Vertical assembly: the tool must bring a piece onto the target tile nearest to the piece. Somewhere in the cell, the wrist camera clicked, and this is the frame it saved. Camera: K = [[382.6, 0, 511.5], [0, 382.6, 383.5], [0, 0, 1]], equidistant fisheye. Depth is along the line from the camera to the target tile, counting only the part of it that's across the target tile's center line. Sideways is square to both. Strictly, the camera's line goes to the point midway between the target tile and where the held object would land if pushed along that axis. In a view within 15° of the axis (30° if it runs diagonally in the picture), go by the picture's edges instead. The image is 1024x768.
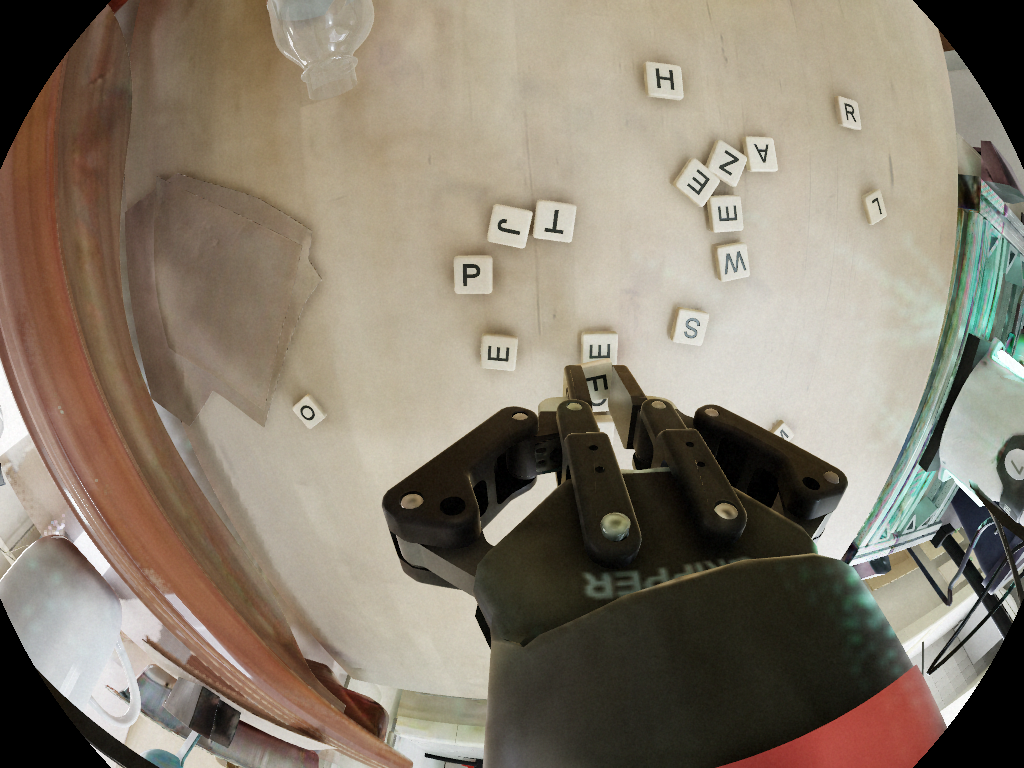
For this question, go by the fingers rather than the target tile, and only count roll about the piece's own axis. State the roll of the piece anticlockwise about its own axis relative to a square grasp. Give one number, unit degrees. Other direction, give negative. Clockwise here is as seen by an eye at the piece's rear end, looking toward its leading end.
+14
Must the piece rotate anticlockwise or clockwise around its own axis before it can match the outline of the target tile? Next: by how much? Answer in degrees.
11 deg clockwise
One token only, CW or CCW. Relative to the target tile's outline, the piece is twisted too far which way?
CCW
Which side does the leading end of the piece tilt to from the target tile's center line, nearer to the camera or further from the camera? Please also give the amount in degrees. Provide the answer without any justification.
5 deg nearer
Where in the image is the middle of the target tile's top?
(600, 350)
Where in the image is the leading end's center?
(592, 379)
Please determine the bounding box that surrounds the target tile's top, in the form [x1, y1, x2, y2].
[581, 333, 618, 368]
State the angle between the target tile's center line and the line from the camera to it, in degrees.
23
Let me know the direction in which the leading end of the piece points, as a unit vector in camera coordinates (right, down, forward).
[0.03, -0.51, 0.86]
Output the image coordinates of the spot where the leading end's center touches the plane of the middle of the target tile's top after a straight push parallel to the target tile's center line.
(585, 355)
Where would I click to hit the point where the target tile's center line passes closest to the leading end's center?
(610, 373)
